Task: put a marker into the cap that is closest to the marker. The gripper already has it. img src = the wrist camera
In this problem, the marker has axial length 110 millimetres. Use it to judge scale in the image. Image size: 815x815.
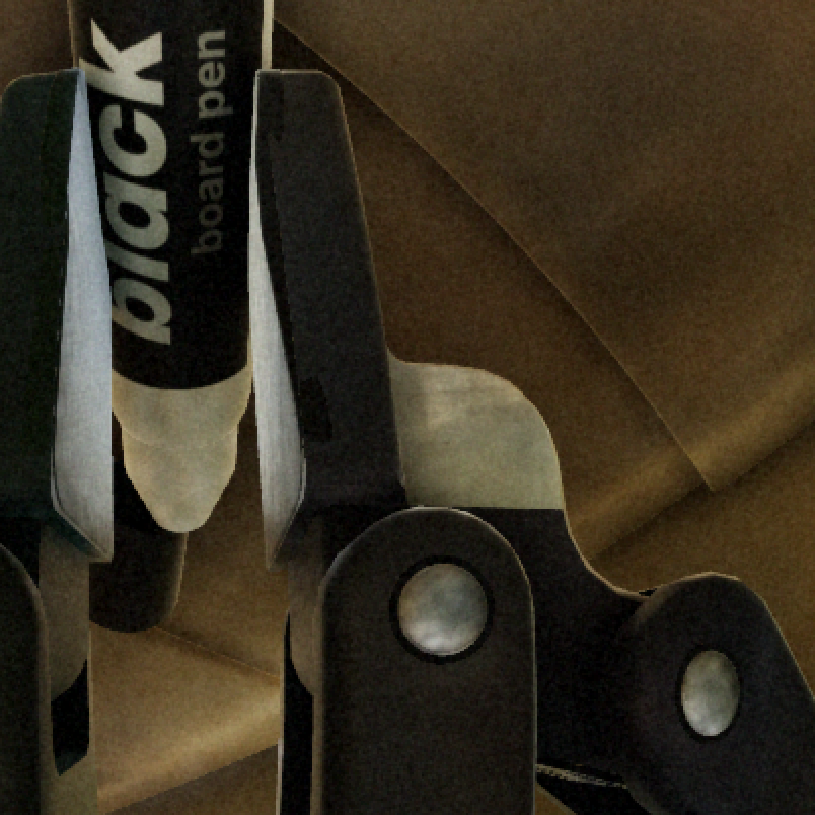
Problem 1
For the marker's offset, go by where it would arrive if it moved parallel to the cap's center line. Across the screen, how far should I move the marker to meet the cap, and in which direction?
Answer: 6 mm to the left
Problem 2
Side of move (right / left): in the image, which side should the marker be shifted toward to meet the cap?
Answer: Left
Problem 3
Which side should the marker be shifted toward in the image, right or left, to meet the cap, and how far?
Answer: Left, 6 mm
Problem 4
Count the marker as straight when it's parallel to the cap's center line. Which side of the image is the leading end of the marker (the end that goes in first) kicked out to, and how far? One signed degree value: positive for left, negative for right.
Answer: -10°
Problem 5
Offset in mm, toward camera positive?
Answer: 6 mm
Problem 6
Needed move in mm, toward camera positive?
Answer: -6 mm
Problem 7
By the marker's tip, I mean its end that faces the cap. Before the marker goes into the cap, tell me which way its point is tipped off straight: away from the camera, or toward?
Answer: Away
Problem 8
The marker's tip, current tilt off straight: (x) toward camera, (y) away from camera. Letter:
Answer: y
